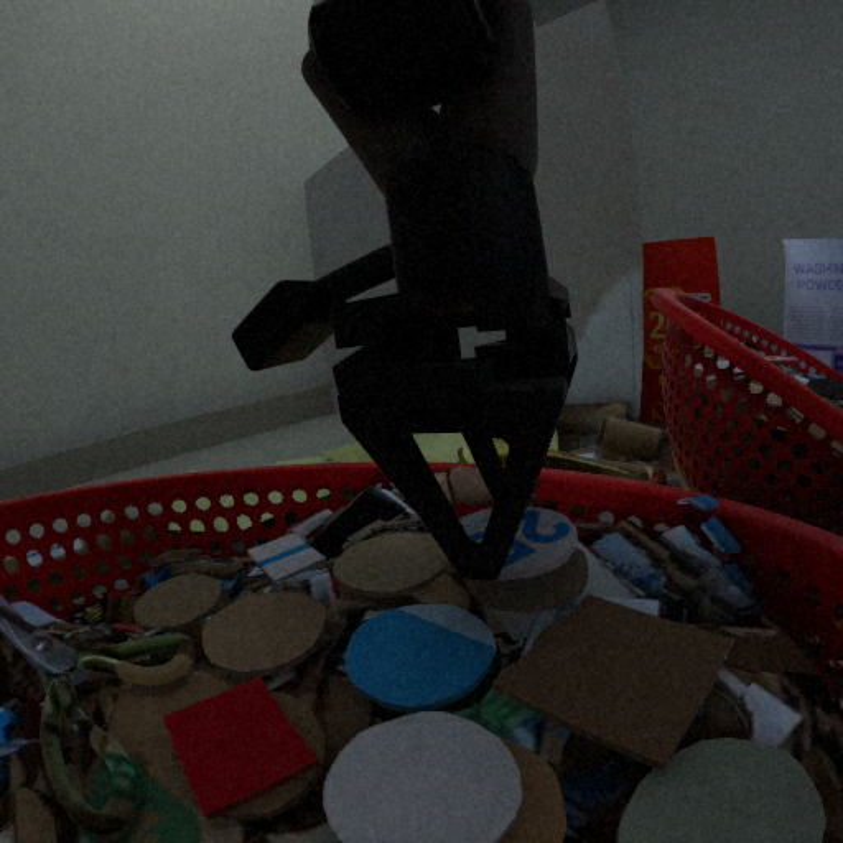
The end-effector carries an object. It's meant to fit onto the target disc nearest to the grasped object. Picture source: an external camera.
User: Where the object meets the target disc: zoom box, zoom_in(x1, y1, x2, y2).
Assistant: zoom_in(400, 470, 650, 720)
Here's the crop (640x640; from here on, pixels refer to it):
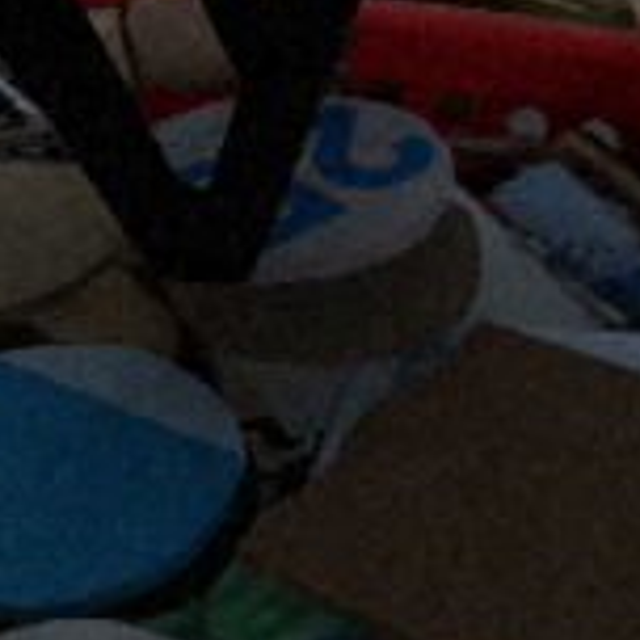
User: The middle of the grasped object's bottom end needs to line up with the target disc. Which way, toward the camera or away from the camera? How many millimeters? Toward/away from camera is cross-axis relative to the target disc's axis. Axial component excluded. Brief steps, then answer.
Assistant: Bottom at (280, 185), target disc at (322, 250)
Gap along the axis ≈ 12.6 mm
Pushed straight on, it lands at (283, 248)
Its miss has a component of 3.8 px away from the camera
Scale that way ≈ 3.11 px/mm
Offset = 3.8 / 3.11 = 1.2 mm
Answer: Toward, 1.2 mm
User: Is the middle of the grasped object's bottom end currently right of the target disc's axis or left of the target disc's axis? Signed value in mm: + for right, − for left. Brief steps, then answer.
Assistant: Bottom at (280, 185), target disc at (322, 250)
Gap along the axis ≈ 12.6 mm
Pushed straight on, it lands at (283, 248)
Its miss has a component of 38.6 px left
Scale that way ≈ 5.81 px/mm
Offset = 38.6 / 5.81 = 6.6 mm
Answer: -6.6
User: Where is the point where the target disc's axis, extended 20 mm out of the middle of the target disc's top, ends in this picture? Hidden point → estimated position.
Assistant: (319, 148)
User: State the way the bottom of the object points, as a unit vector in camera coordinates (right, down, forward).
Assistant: [0.11, 0.97, 0.22]
